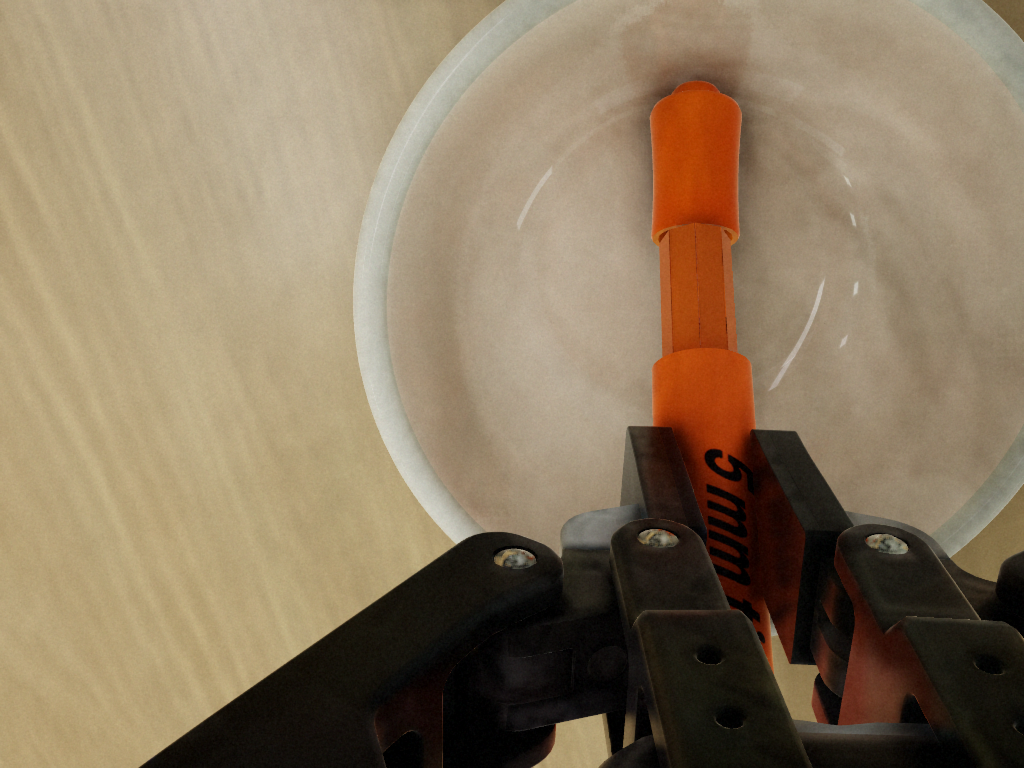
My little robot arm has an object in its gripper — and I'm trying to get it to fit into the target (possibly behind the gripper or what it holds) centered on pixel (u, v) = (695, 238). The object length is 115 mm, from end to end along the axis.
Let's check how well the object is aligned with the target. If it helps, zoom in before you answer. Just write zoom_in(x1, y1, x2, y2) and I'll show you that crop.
zoom_in(520, 100, 900, 480)
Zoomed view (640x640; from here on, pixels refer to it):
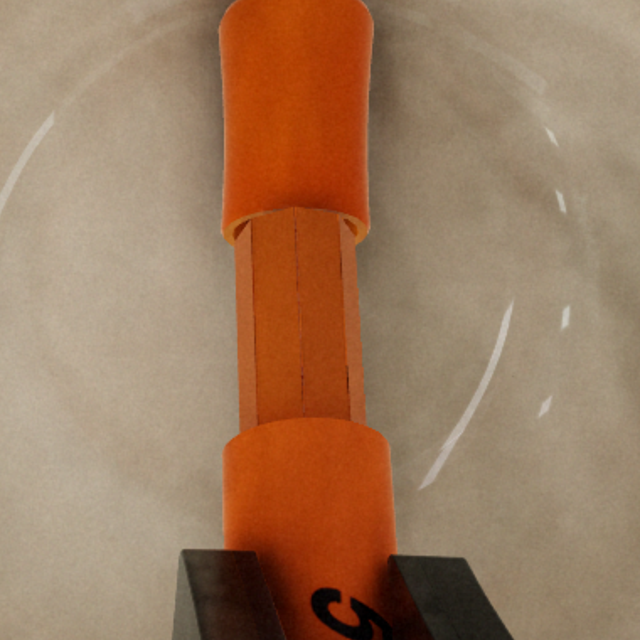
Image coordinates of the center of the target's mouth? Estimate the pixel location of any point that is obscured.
[295, 233]
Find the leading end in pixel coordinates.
[294, 239]
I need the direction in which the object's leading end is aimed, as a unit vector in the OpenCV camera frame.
[0.04, -0.91, 0.41]
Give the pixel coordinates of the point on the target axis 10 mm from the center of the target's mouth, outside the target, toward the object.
[294, 313]
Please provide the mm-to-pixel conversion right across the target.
8.4
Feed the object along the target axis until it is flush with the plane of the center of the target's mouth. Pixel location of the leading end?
[294, 203]
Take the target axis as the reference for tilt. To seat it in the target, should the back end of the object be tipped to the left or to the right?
left
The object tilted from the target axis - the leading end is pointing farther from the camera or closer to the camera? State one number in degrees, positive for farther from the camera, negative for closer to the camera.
12.1
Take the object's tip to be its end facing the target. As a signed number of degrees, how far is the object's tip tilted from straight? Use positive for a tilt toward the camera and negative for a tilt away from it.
-12.1°
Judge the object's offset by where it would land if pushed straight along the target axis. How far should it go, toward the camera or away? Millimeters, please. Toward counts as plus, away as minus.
-10.0 mm
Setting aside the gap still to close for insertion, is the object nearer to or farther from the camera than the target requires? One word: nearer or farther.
nearer
